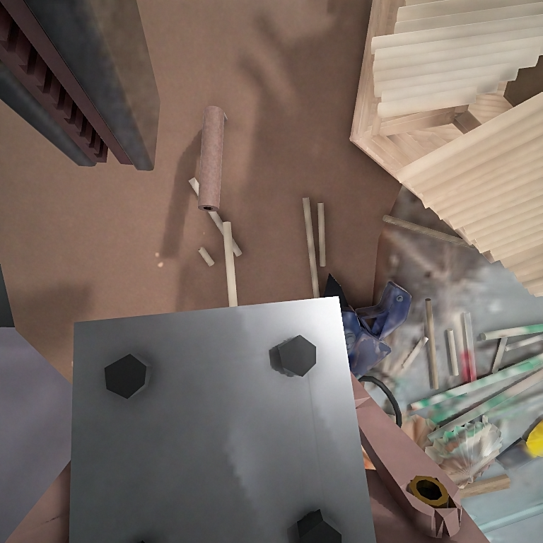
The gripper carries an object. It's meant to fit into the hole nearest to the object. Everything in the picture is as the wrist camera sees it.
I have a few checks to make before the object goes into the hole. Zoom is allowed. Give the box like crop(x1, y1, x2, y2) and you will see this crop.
crop(180, 190, 280, 290)
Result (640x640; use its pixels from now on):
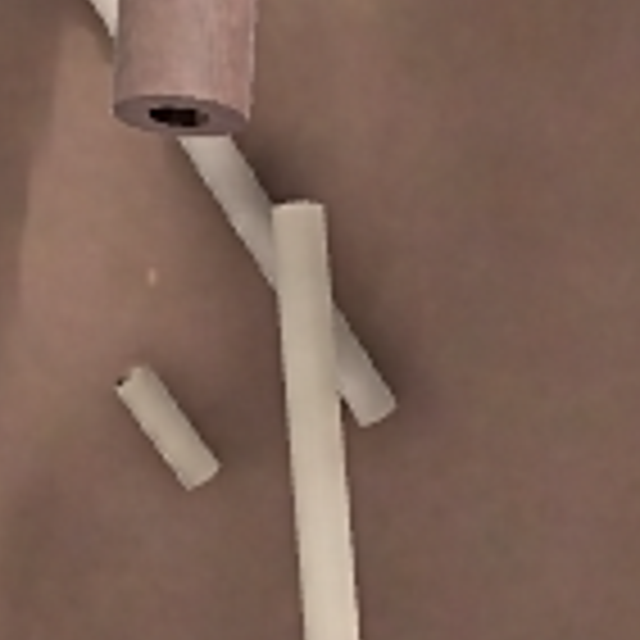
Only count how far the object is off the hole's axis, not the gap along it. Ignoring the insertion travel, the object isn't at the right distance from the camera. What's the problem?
It's too far from the camera.
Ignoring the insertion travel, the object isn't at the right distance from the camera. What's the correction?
Bring it closer to the camera.
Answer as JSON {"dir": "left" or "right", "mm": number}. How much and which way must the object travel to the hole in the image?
{"dir": "left", "mm": 10}
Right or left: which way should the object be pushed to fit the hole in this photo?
It should be pushed to the left.
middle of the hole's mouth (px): [180, 116]
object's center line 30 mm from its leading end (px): [326, 567]
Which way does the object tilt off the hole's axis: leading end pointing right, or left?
left
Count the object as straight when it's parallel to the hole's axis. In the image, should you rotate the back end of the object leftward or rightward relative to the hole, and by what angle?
Leftward, 7°
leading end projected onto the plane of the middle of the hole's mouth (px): [301, 137]
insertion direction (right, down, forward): [0.03, -0.99, 0.12]
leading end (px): [297, 209]
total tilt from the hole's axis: 7°
